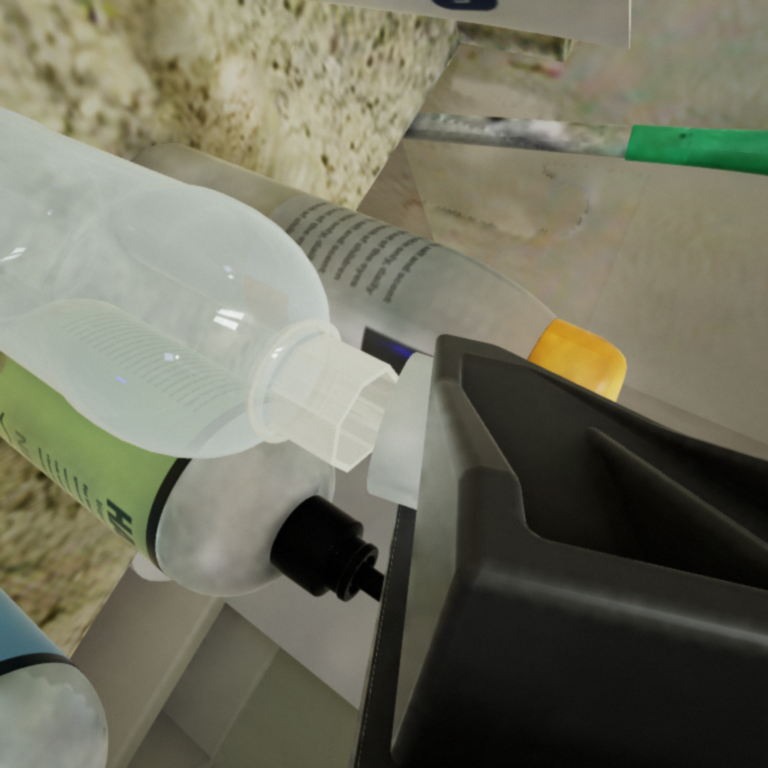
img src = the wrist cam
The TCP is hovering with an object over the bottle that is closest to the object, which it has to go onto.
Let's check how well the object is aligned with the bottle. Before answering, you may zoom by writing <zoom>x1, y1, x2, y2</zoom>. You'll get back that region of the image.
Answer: <zoom>300, 360, 560, 620</zoom>
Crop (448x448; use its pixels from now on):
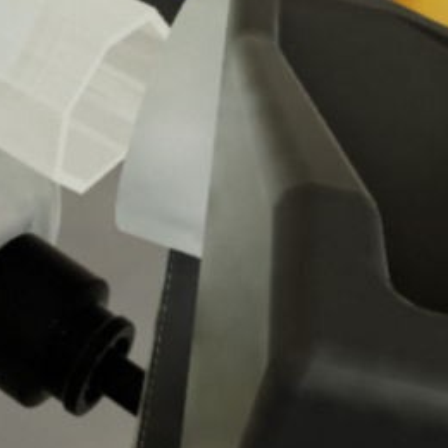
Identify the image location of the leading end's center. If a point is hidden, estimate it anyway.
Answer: [161, 107]
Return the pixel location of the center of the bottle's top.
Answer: [117, 102]
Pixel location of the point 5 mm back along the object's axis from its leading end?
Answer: [203, 121]
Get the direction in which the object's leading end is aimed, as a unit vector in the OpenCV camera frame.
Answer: [-0.93, -0.30, 0.19]
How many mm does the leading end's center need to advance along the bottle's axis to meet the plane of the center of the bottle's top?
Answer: 4.3 mm
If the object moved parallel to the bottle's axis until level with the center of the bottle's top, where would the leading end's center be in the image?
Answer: [130, 91]
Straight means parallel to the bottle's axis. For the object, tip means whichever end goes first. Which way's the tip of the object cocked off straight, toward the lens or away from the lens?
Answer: Toward
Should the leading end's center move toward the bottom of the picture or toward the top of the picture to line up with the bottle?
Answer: down
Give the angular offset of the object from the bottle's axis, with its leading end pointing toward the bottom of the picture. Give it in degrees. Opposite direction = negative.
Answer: 9
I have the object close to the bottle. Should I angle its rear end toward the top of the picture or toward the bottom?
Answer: Bottom
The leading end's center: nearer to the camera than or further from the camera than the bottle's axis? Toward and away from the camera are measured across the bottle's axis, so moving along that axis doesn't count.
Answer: further
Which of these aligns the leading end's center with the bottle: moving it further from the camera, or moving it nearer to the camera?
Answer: nearer
